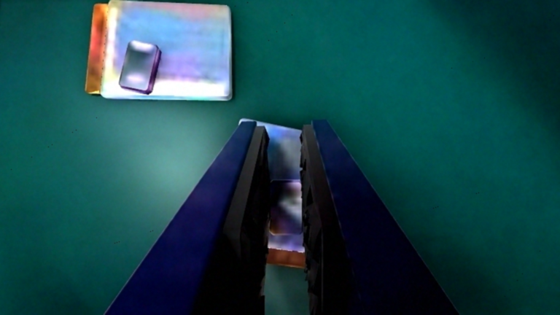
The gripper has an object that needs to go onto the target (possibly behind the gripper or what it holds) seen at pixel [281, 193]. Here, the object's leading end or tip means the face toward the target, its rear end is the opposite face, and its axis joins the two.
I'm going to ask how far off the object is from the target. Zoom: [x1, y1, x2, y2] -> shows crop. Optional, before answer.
[120, 15, 420, 315]
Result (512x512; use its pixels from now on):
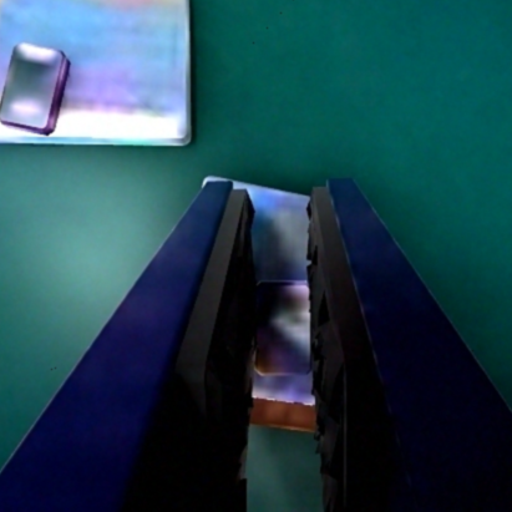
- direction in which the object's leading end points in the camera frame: [0.02, -0.04, 1.00]
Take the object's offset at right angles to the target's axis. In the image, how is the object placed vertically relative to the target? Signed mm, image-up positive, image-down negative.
-3.1 mm
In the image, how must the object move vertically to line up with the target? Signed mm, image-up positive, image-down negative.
+3.1 mm
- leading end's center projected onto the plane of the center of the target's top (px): (281, 324)
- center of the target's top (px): (275, 305)
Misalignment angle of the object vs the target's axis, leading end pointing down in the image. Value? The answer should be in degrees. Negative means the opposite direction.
-7
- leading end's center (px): (283, 326)
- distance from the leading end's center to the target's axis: 3.2 mm
